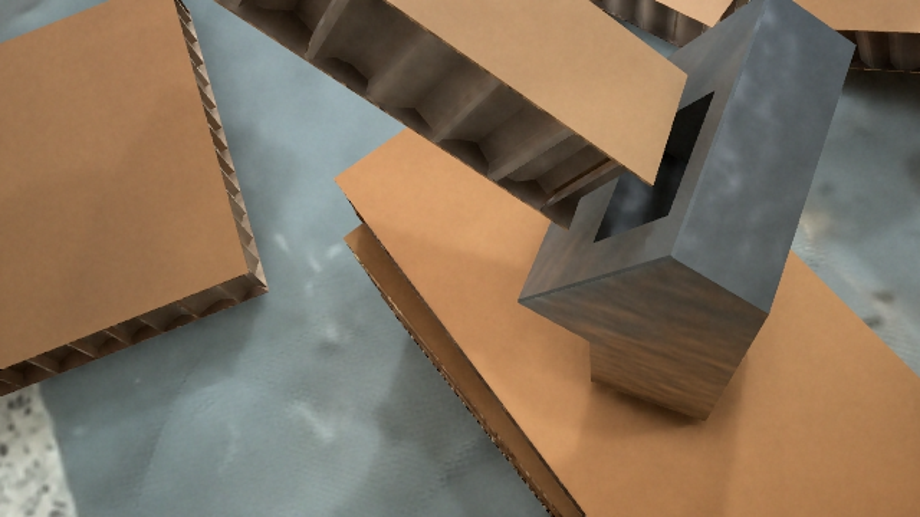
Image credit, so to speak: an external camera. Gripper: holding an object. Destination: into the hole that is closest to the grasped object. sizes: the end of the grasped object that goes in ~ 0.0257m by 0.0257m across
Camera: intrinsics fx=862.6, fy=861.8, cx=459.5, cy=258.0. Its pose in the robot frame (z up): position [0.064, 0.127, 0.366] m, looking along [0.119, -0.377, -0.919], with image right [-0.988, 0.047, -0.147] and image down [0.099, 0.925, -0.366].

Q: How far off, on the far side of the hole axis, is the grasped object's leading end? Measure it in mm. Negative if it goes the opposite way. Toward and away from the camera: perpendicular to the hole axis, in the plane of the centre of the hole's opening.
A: 0.3
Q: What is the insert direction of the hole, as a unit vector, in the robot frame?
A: [-0.77, 0.38, -0.51]
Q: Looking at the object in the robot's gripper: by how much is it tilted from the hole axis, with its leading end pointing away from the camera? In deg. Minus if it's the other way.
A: 2.3
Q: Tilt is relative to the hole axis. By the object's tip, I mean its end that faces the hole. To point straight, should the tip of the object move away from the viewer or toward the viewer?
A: toward
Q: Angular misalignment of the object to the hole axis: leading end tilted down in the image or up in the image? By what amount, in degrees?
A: down, 3.3 degrees
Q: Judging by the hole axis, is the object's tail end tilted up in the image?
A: yes
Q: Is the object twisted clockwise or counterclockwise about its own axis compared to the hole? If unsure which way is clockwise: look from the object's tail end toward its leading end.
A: counterclockwise
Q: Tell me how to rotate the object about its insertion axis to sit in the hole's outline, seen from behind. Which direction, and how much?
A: Clockwise, 9.5 degrees
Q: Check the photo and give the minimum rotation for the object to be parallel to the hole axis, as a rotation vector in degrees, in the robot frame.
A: [1, 4, 2]
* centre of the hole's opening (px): x=651, y=170
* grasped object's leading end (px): x=625, y=155
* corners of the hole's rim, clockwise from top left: x=637, y=133, x=715, y=89, x=668, y=215, x=592, y=243
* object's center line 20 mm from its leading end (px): x=541, y=96
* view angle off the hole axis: 68.6 degrees
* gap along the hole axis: 5.8 mm
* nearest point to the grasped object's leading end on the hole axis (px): x=626, y=155
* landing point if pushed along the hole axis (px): x=650, y=170
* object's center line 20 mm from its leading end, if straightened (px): x=537, y=101
